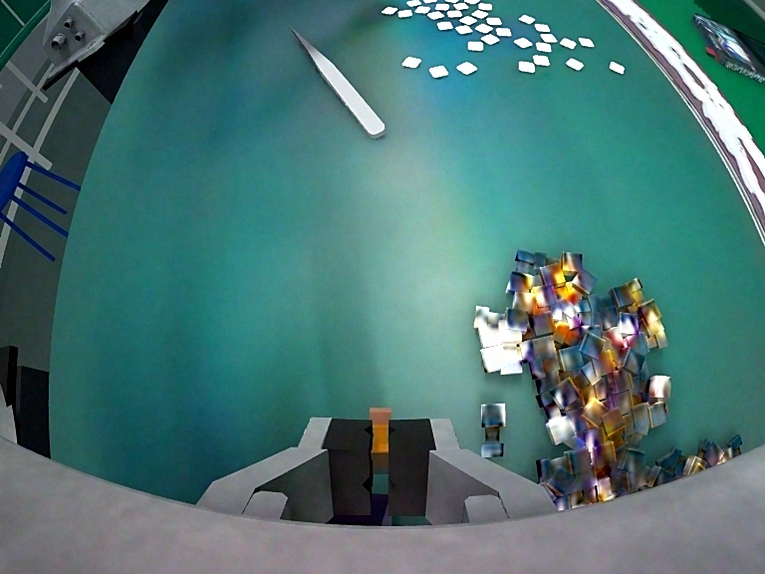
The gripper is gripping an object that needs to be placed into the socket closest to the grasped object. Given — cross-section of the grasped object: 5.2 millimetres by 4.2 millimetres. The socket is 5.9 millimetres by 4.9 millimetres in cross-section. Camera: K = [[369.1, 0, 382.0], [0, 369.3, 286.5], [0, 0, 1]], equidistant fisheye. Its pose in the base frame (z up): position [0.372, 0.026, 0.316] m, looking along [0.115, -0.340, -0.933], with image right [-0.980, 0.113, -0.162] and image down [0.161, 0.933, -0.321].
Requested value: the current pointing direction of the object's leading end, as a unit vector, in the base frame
[0.17, 0.86, -0.48]
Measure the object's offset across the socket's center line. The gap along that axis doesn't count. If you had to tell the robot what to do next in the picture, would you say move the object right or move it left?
I'd say move it left.
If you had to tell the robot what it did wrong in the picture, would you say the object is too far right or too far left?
I'd say it's too far right.
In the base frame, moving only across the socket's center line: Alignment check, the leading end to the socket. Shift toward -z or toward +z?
+z
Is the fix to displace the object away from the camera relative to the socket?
No
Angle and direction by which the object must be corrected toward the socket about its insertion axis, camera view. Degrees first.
8.0° clockwise
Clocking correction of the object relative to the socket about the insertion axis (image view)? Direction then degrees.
CW 8.0 deg
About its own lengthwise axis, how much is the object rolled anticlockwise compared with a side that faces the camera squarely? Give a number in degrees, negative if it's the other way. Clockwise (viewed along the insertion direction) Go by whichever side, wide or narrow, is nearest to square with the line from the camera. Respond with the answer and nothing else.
-2.0
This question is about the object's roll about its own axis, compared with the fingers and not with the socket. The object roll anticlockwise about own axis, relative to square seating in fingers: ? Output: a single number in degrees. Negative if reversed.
-0.3
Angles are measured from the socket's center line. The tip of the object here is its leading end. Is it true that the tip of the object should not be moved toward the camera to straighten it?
No
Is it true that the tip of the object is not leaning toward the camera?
Yes
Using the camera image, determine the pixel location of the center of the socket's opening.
(355, 526)
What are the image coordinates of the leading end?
(380, 469)
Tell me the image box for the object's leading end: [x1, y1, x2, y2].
[370, 464, 391, 474]
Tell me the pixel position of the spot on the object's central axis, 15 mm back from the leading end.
(380, 419)
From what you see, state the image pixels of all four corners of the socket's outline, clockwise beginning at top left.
(346, 520), (368, 523), (364, 533), (342, 530)
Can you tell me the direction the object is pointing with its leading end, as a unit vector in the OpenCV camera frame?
[0.01, 0.98, 0.18]
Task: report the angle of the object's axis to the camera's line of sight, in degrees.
51.5°
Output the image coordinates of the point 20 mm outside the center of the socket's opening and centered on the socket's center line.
(351, 461)
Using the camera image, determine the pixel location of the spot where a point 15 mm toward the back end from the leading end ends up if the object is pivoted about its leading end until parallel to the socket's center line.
(379, 414)
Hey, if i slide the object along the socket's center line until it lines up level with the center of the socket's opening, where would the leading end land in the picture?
(382, 521)
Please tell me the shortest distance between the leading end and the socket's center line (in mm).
7.5 mm
